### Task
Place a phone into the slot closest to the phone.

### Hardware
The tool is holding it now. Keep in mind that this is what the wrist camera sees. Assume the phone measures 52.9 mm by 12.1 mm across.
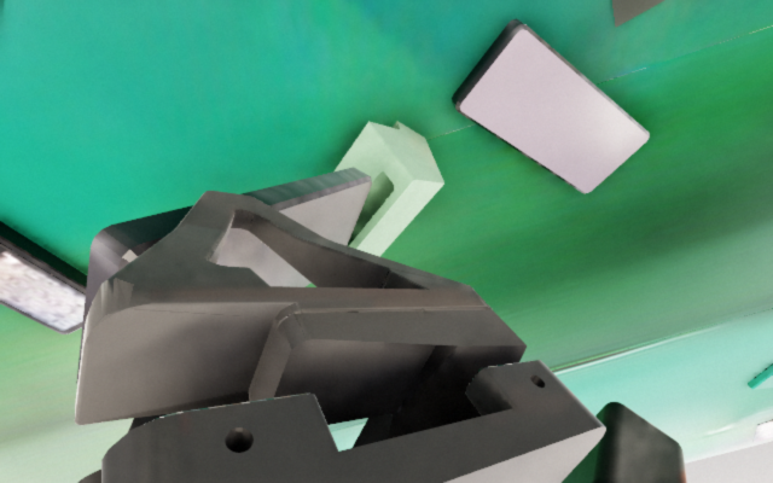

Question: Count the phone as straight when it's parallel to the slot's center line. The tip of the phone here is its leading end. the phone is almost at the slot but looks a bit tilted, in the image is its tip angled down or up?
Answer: its tip is angled up.

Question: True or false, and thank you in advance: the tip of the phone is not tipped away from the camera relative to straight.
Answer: False

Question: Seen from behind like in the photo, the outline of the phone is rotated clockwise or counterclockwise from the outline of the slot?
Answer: counterclockwise

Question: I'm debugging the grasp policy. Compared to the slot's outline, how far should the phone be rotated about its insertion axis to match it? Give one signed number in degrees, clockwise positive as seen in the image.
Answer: 16°

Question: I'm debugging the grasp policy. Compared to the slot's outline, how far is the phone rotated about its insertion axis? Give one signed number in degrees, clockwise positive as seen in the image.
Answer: -16°

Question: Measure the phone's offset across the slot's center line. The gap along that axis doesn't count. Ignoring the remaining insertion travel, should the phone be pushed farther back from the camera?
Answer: Yes.

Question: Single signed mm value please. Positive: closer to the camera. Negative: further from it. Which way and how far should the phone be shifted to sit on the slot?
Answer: -3.3

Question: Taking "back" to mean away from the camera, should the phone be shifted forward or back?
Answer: back

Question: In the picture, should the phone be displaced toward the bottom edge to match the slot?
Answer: No

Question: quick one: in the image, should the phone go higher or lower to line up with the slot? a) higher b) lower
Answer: a

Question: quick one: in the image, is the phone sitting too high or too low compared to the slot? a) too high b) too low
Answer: b
